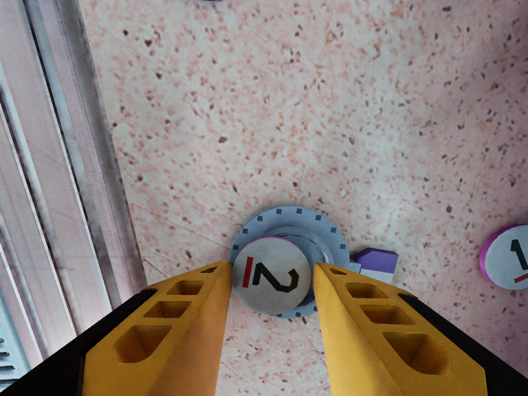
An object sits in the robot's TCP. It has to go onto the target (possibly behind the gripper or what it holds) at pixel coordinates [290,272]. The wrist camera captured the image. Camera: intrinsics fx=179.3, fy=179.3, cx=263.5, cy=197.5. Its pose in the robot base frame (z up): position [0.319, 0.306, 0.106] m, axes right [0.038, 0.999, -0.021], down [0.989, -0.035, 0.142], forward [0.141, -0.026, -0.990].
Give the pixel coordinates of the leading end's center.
(271, 273)
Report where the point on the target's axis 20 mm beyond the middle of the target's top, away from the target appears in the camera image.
(296, 297)
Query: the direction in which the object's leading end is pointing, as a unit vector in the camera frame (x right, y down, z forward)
[0.03, -0.05, 1.00]
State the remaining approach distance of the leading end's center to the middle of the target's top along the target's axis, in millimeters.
5.1 mm
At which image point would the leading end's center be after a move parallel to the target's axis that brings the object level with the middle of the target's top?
(270, 268)
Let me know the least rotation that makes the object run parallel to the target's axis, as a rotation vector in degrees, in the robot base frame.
[-1, 5, 0]
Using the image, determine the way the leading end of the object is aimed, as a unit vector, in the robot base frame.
[0.09, 0.01, -1.00]
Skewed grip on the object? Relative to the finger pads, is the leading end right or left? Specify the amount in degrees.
Can't tell exactly from this view: probably between 28 deg left and 6 deg right. I'd look again from closer, or from another side.
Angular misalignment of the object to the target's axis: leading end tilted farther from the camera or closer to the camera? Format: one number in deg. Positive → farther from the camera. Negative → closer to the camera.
5
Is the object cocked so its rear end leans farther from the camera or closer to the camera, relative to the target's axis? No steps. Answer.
Closer
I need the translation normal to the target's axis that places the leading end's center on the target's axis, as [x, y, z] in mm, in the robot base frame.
[2.5, 10.7, 0.0]
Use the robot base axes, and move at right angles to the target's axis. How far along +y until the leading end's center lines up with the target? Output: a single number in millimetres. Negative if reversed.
10.7
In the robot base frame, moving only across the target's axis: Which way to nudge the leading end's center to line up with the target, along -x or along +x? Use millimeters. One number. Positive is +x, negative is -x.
2.5
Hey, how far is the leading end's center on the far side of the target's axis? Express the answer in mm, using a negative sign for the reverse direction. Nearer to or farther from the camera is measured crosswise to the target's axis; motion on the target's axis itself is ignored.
-3.6
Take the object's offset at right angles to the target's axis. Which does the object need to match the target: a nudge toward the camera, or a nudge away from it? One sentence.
It needs a nudge away from the camera.
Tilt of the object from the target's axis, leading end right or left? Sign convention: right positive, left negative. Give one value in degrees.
0
